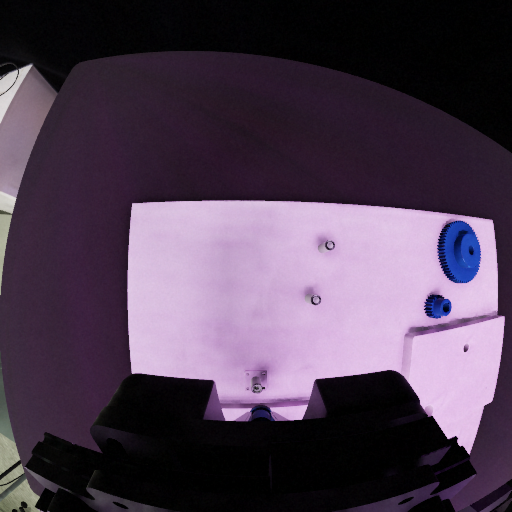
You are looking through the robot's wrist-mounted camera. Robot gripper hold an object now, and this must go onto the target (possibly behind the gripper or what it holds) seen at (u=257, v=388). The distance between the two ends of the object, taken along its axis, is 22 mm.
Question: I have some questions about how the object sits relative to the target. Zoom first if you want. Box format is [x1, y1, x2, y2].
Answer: [220, 340, 320, 440]
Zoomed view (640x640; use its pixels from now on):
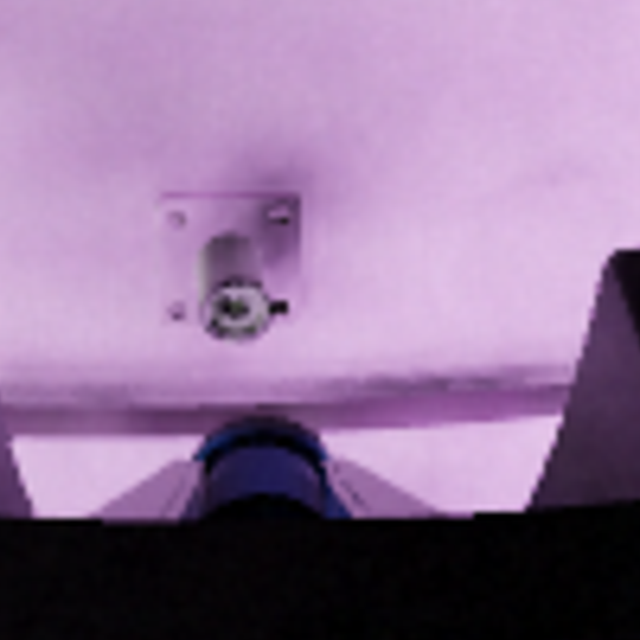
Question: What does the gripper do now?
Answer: Swing the object's rear end 4° right, pivoting on its leading end. Shift the object 6.6 mm toward the camera. Then slide it straight on.
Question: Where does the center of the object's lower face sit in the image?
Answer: [261, 472]
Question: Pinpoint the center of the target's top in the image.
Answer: [237, 312]
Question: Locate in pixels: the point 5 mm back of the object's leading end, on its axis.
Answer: [262, 498]
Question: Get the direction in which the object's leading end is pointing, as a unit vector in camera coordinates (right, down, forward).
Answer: [0.01, 0.06, 1.00]
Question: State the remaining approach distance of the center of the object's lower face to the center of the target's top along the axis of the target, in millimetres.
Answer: 26.4 mm
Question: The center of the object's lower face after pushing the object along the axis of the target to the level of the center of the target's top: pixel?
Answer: [244, 363]
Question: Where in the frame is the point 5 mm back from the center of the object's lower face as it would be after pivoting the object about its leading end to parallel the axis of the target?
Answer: [265, 496]
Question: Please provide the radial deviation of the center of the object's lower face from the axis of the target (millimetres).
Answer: 6.6 mm
